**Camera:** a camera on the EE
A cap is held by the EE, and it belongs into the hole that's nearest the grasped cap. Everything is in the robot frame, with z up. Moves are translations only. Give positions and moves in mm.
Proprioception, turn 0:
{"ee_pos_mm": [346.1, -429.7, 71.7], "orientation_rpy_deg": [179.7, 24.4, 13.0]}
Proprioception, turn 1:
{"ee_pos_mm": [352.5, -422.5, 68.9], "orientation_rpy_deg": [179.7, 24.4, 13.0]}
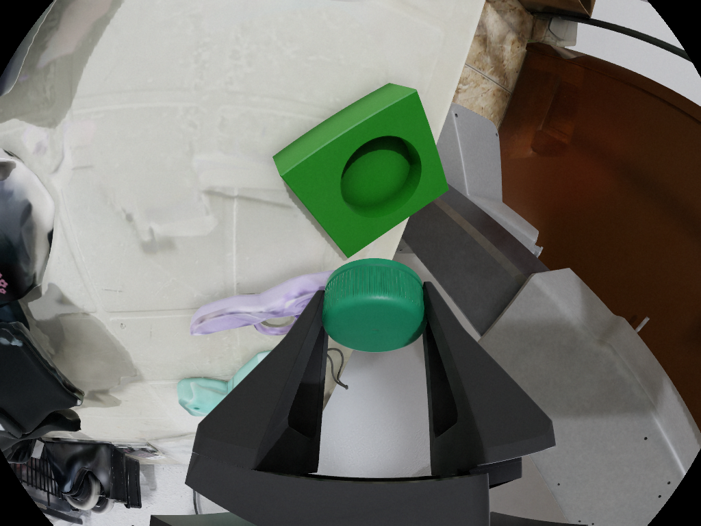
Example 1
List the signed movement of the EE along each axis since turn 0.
[6.4, 7.2, -2.8]

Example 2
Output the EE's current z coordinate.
68.9 mm
